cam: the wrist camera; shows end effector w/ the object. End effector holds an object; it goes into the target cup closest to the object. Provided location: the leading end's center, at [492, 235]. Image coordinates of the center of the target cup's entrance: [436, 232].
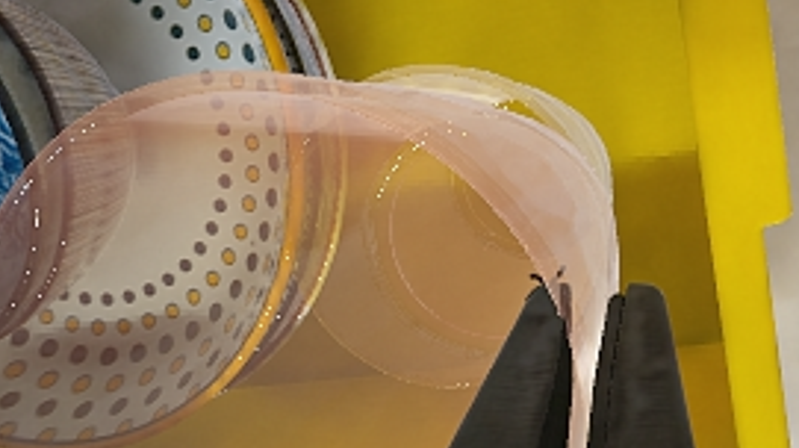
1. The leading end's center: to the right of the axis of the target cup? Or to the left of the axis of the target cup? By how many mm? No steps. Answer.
15.6 mm right
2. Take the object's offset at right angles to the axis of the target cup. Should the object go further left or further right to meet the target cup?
left
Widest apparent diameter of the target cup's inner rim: 316 px
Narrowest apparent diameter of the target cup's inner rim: 292 px
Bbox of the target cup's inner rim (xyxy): [290, 76, 592, 382]
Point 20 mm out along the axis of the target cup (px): [402, 252]
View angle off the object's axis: 23 degrees
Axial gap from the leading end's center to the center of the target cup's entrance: 2.8 mm
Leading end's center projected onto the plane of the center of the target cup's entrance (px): [496, 233]
